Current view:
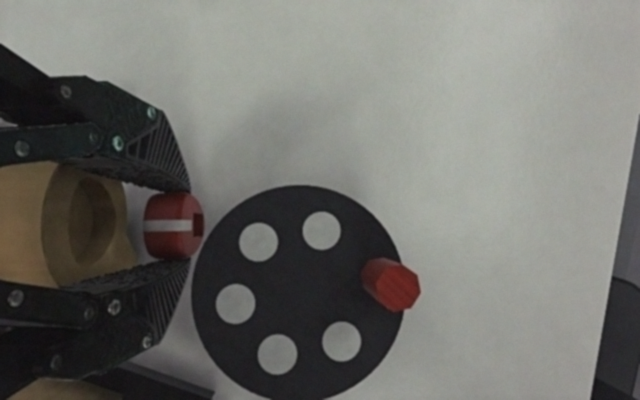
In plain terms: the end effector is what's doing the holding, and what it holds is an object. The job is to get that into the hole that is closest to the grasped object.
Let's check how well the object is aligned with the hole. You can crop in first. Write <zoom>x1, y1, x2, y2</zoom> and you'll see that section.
<zoom>20, 90, 220, 290</zoom>
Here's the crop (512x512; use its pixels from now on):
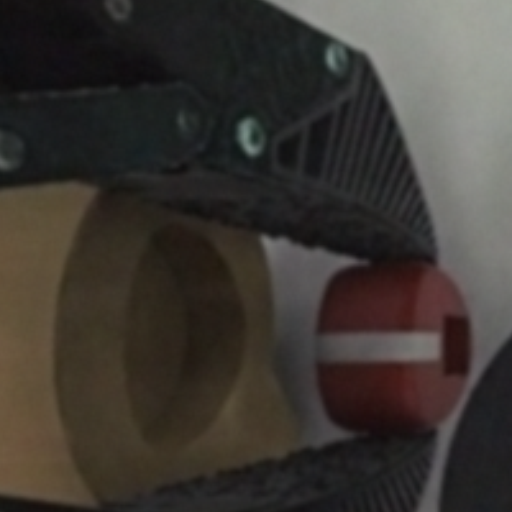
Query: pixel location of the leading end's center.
(352,347)
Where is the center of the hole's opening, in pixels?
(188,336)
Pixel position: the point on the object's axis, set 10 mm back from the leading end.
(402,347)
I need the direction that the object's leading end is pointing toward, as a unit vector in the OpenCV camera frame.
[-1.00, 0.02, 0.06]
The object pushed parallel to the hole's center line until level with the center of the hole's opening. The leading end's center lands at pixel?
(257,347)
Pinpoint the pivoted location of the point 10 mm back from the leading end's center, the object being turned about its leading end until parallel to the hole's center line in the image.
(404,347)
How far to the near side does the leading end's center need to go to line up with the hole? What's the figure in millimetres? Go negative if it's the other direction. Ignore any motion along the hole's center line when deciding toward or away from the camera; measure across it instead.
24.9
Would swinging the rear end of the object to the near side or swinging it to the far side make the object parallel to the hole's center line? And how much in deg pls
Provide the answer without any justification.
6.3° to the far side
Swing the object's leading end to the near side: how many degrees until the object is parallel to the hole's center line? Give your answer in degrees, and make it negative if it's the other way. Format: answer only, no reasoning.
6.3
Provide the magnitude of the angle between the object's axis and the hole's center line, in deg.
6.4
